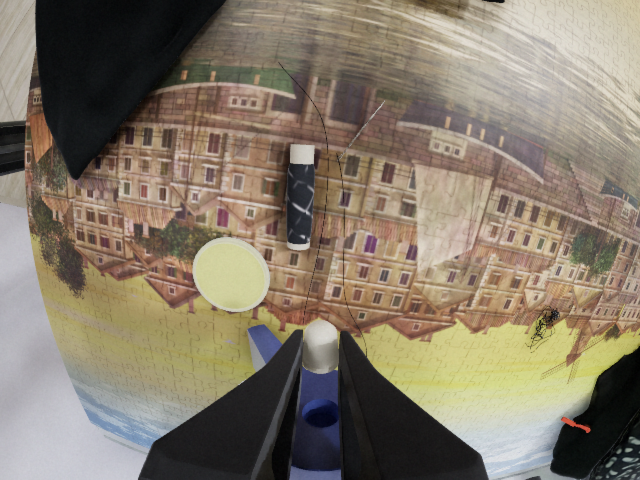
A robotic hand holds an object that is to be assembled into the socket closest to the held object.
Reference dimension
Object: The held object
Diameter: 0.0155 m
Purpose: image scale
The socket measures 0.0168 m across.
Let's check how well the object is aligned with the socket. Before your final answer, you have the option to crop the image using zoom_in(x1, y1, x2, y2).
zoom_in(250, 270, 420, 440)
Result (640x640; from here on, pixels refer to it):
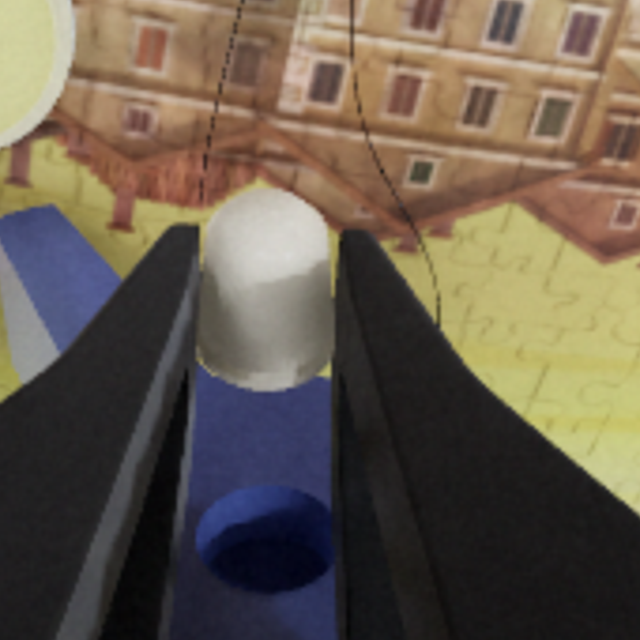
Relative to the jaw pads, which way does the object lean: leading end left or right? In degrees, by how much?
2° right
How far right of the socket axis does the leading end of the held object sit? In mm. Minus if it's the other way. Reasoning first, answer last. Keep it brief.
Leading end at (266, 330), socket at (268, 537)
Gap along the axis ≈ 29.2 mm
Pushed straight in, it lands at (266, 506)
Its miss has a component of 2.6 px left
Scale that way ≈ 8.52 px/mm
Offset = 2.6 / 8.52 = 0.3 mm
So: -0.3
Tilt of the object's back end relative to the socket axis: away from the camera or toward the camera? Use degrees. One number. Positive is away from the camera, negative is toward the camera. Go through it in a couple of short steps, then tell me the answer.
If it were straight, the object would be seen about 49° from end-on
It's seen about 37° from end-on
Its back end leans 49 - 37 = 12° toward the camera, so its leading end points away from the camera
So: -12
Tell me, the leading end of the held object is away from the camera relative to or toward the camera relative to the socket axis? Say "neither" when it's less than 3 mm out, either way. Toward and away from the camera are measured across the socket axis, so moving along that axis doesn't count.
Away
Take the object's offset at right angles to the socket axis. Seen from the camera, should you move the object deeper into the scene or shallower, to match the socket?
Shallower
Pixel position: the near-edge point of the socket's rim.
(268, 593)
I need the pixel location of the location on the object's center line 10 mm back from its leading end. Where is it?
(265, 269)
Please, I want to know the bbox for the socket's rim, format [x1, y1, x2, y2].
[196, 485, 341, 593]
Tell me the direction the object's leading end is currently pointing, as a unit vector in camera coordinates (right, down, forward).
[0.01, 0.86, 0.51]
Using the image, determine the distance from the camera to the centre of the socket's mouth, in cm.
13.8 cm
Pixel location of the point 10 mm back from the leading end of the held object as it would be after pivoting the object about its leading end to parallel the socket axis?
(266, 256)
